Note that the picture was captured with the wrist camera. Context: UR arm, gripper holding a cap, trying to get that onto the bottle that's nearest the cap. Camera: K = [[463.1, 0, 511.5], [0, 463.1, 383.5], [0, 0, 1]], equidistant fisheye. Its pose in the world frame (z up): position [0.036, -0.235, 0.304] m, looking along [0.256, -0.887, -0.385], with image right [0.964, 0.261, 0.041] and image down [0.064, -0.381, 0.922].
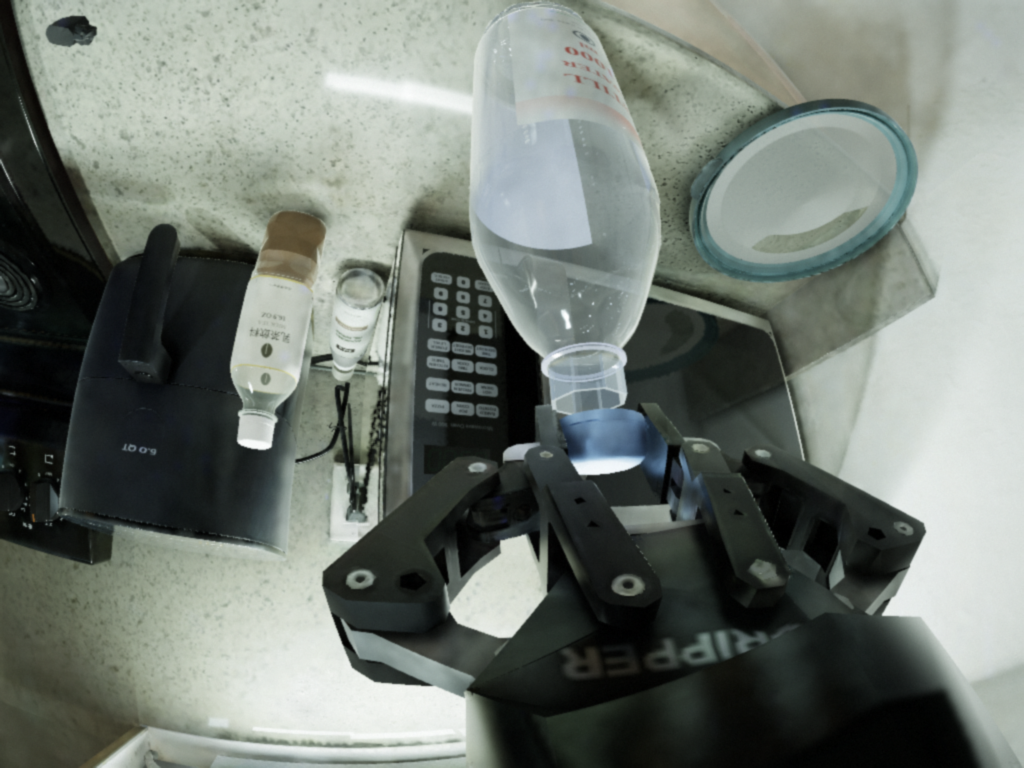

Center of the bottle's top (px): (589, 402)
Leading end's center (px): (598, 422)
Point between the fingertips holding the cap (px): (594, 428)
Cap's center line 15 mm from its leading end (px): (602, 464)
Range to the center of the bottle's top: 15.7 cm
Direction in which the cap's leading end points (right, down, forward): [-0.02, -0.92, 0.39]
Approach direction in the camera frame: [-0.04, -0.92, 0.38]
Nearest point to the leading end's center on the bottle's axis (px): (590, 415)
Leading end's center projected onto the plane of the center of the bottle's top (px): (597, 411)
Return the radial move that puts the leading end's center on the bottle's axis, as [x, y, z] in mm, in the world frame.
[-6.8, 7.7, 0.0]
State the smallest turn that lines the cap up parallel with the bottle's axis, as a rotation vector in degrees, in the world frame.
[0, 1, 0]
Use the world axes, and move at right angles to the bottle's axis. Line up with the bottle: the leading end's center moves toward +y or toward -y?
+y
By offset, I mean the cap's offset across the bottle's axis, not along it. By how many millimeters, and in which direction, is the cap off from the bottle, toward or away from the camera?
9.9 mm away from the camera
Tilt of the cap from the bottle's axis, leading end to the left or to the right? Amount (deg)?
Right, 1°
